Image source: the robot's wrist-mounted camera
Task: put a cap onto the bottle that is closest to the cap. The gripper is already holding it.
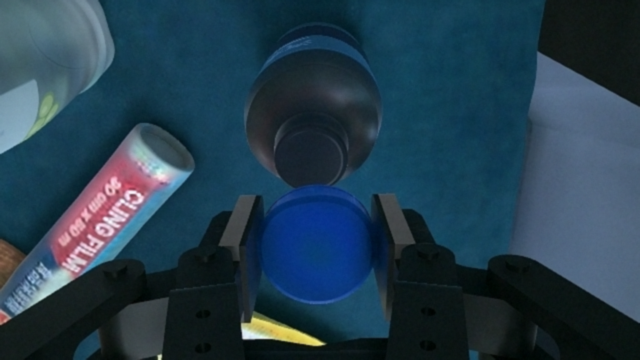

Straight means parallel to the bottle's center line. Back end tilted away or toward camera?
toward
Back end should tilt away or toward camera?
away
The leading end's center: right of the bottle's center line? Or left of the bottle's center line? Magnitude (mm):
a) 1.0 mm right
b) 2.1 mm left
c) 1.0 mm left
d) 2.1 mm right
d
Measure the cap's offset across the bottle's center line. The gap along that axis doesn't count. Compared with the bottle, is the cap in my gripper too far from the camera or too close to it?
It's too far from the camera.
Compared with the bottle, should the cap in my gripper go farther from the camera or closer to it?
It should go closer to the camera.
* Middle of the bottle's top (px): (311,161)
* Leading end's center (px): (317,235)
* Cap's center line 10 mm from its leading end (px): (317,245)
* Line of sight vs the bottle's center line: 24.4°
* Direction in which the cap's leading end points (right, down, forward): [-0.02, -0.16, 0.99]
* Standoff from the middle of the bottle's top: 38.1 mm
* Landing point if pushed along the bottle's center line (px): (316,180)
